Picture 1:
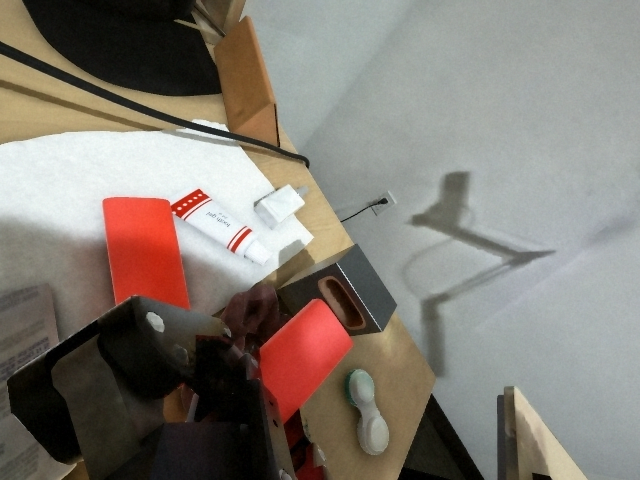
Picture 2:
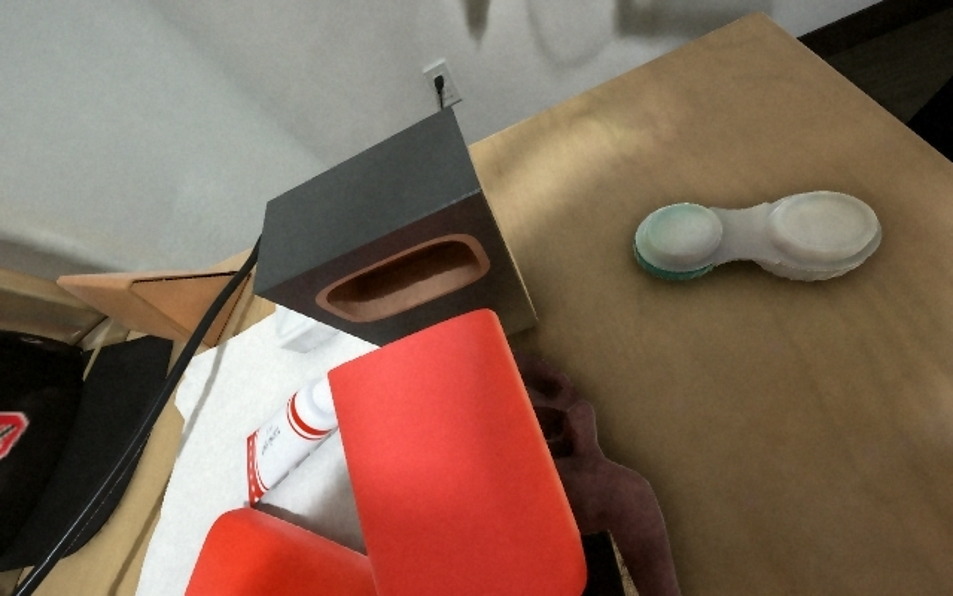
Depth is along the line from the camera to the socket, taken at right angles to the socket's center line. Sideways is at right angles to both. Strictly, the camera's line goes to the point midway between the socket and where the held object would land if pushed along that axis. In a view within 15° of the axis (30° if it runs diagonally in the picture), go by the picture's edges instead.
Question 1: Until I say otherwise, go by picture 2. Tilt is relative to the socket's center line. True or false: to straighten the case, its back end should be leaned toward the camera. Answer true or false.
true
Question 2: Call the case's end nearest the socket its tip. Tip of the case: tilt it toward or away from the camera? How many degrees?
Away, 13°
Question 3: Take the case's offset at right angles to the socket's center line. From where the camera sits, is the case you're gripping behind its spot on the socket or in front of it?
In front
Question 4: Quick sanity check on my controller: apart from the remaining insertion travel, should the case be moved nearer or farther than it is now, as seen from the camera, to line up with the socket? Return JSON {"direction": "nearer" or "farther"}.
{"direction": "farther"}
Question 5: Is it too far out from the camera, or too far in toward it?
Too far in toward the camera, 4.4 mm.
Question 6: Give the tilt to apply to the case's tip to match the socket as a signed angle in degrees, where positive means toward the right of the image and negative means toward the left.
+9°
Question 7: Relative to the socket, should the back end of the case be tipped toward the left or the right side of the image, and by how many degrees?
Toward the left side, 9 degrees
